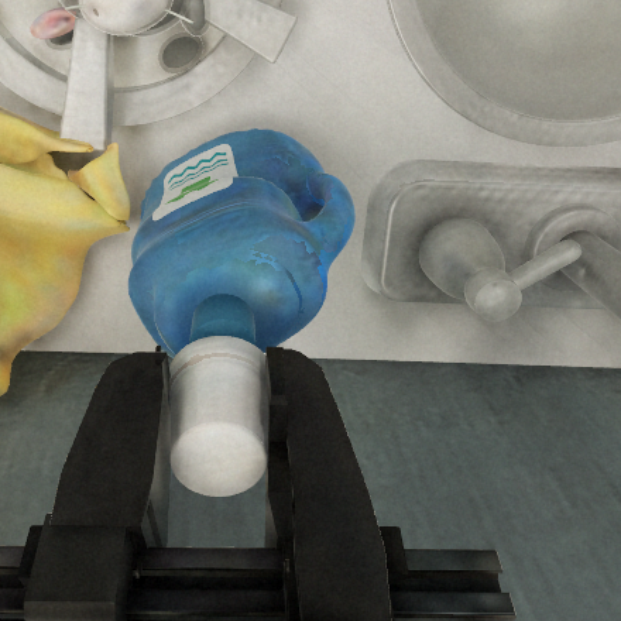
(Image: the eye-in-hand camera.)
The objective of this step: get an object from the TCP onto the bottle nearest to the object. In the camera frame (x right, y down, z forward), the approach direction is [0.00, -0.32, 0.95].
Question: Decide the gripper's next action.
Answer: Swing the object's back end 2.8 deg nearer to the camera, pivoting on its leading end. Shift the object 0.0071 m nearer to the camera. Then push it straight on.

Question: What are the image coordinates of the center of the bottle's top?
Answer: (222,349)

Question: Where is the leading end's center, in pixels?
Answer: (221,379)

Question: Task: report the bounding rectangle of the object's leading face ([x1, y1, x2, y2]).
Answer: [167, 334, 274, 422]

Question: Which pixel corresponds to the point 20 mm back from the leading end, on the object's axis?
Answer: (219,446)

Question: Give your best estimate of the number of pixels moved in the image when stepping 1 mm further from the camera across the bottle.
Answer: 3.8

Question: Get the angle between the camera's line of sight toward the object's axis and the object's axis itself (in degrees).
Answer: 39.1 deg

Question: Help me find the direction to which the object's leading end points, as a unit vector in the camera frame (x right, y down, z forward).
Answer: [-0.01, -0.37, 0.93]

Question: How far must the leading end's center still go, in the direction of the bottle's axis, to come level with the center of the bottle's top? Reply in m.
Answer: 0.0015 m

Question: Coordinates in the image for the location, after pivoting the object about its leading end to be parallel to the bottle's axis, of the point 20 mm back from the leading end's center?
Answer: (218,442)

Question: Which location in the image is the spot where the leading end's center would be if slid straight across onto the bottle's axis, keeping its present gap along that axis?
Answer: (222,353)

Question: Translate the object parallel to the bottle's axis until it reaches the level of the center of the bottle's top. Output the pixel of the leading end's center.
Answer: (221,375)
